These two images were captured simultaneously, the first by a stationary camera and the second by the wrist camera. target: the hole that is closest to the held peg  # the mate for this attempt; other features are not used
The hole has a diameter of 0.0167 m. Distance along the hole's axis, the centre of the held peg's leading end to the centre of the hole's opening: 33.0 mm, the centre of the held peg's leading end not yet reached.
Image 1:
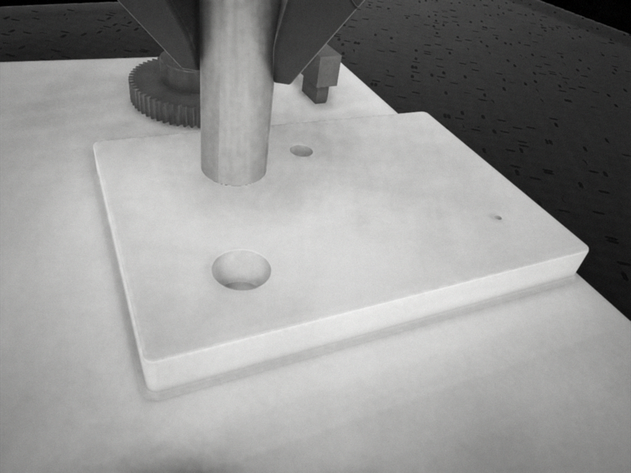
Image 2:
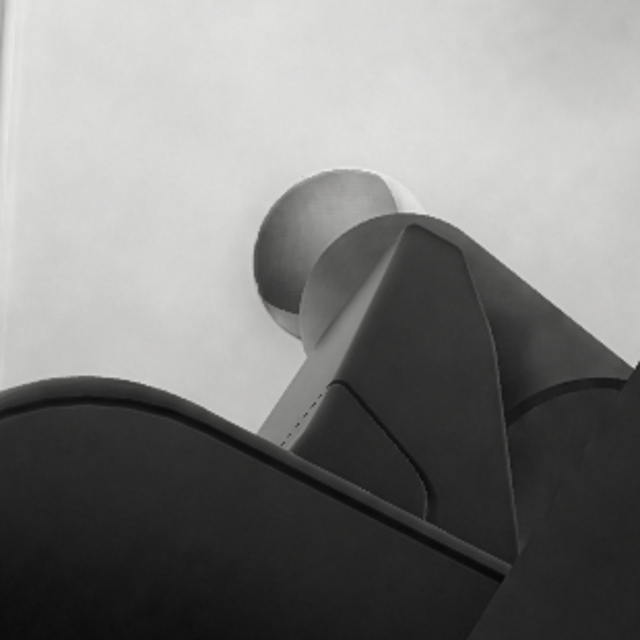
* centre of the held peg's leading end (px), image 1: (234, 168)
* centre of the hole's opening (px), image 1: (241, 268)
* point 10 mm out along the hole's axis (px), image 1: (243, 242)
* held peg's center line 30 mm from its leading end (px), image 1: (238, 49)
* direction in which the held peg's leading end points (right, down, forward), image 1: [-0.14, 0.76, 0.64]
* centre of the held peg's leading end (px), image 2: (399, 313)
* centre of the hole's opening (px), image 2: (344, 259)
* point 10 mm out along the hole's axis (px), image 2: (367, 281)
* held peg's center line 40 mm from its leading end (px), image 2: (546, 468)
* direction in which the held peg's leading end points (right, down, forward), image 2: [-0.21, -0.17, 0.96]
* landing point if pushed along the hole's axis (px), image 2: (318, 235)
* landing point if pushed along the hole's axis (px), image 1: (230, 265)
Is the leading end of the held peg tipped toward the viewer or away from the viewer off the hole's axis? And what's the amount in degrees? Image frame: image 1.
away, 1 deg
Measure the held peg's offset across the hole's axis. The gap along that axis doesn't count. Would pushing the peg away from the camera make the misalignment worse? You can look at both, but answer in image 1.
Yes
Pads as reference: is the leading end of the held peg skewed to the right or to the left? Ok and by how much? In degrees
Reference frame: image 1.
right, 1 deg
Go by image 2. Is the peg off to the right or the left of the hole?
It's off to the left.
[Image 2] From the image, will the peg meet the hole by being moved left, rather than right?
No
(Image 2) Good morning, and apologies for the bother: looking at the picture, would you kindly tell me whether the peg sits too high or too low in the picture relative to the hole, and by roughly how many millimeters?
Too high, by 2.4 mm
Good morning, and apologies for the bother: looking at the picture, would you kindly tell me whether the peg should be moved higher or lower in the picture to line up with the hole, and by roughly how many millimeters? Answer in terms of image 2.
Lower, by 2.4 mm
